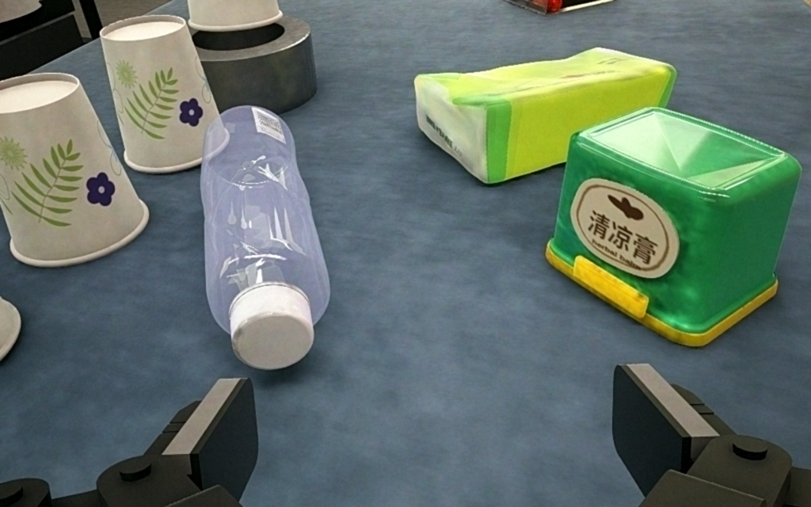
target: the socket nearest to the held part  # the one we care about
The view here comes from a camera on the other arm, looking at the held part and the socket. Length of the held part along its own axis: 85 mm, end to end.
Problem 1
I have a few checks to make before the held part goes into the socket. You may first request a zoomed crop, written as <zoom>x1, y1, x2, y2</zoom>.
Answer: <zoom>140, 0, 350, 210</zoom>
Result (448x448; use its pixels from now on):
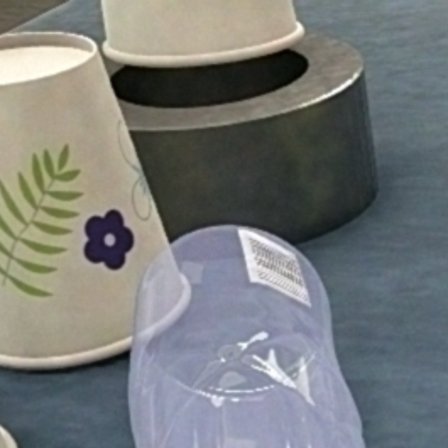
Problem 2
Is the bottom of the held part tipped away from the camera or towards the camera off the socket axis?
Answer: towards
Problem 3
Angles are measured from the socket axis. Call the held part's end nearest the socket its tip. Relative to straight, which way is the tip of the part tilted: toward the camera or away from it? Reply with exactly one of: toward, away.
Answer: toward
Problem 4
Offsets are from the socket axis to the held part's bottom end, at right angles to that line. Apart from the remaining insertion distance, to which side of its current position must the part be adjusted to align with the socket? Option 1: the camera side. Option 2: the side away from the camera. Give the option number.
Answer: 1
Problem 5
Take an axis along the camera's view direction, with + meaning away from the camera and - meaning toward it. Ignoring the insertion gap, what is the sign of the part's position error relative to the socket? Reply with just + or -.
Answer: +
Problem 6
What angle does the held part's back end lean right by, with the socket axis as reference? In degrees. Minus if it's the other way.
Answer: +1
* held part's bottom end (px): [202, 45]
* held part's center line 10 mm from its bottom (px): [197, 17]
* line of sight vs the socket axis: 74°
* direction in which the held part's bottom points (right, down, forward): [0.05, 0.84, 0.54]
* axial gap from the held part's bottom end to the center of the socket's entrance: 9.4 mm
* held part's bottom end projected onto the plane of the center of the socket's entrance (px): [207, 70]
